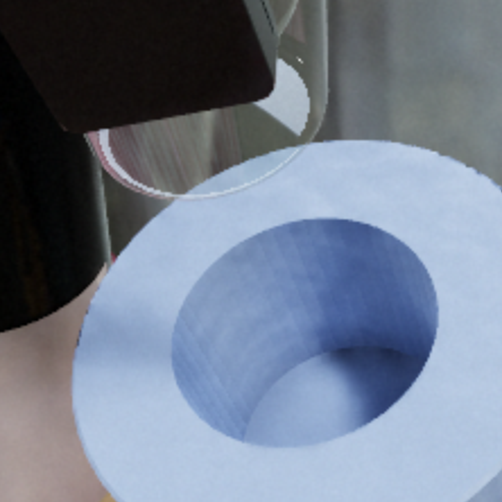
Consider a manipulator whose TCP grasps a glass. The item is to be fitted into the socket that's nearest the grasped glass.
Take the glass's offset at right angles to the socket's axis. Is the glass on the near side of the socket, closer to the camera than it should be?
No
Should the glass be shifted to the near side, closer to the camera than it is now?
Yes
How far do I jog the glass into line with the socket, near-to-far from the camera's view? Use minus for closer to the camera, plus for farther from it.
-18.7 mm
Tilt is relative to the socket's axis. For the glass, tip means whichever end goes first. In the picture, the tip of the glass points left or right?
left
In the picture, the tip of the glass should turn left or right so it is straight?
right
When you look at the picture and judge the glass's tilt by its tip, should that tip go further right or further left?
The tip should go further right.
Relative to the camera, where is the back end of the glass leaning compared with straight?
Toward the camera
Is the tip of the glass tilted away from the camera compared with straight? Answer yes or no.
yes
